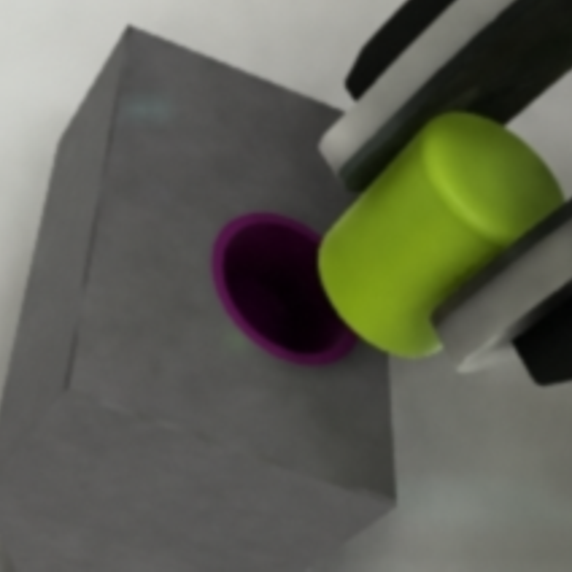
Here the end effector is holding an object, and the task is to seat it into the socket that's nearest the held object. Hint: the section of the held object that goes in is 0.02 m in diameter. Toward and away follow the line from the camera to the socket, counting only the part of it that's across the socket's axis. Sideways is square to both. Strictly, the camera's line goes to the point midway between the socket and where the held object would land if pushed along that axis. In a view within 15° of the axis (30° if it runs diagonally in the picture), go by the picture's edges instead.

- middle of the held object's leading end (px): (384, 287)
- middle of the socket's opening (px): (288, 285)
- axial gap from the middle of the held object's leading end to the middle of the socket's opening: 19.9 mm
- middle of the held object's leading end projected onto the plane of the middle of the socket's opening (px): (307, 361)
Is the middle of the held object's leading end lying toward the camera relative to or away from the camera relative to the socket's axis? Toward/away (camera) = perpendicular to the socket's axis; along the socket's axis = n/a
toward
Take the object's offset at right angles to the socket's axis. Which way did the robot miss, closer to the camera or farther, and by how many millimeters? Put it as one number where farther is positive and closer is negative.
-7.7 mm
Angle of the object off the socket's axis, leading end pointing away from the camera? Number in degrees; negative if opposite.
-1
